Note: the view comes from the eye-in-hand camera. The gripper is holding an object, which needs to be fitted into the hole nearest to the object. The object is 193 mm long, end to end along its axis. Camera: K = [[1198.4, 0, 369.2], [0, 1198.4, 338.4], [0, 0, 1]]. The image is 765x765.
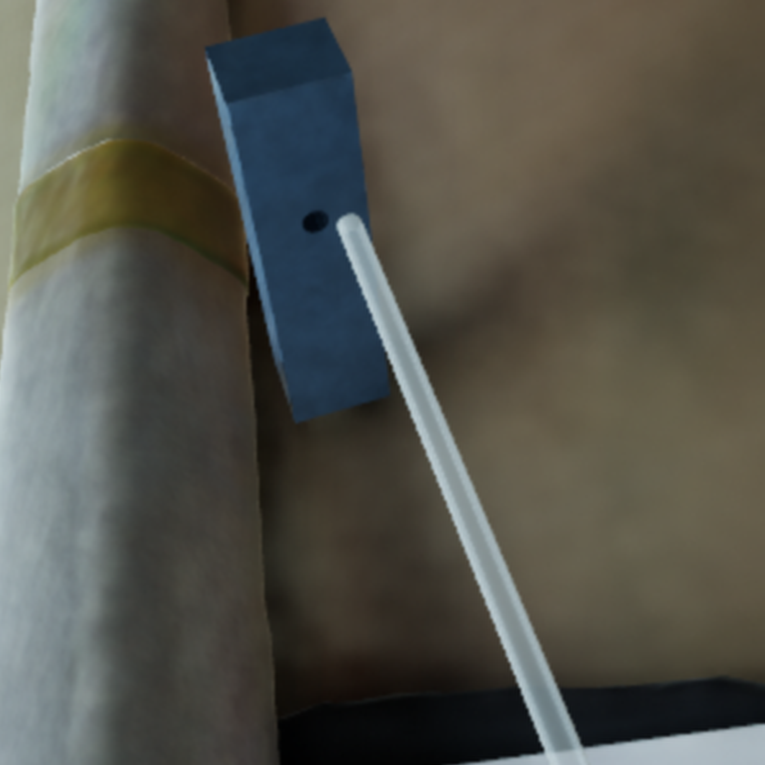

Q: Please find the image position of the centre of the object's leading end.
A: [349, 223]

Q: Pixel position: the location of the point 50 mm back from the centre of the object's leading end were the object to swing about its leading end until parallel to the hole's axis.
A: [415, 372]

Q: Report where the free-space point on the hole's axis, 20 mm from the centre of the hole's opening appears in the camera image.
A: [338, 277]

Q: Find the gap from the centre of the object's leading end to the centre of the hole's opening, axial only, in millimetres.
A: 1.2 mm

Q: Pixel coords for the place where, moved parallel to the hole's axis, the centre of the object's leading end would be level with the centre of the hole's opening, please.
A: [347, 220]

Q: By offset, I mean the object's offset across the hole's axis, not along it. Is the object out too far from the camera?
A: Yes

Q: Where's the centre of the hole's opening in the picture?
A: [315, 221]

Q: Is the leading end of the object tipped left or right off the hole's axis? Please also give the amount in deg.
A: Right, 1 deg

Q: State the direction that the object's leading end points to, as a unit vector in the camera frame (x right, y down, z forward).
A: [-0.28, -0.71, 0.65]

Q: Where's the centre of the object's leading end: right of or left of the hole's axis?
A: Right

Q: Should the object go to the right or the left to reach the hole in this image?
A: The left
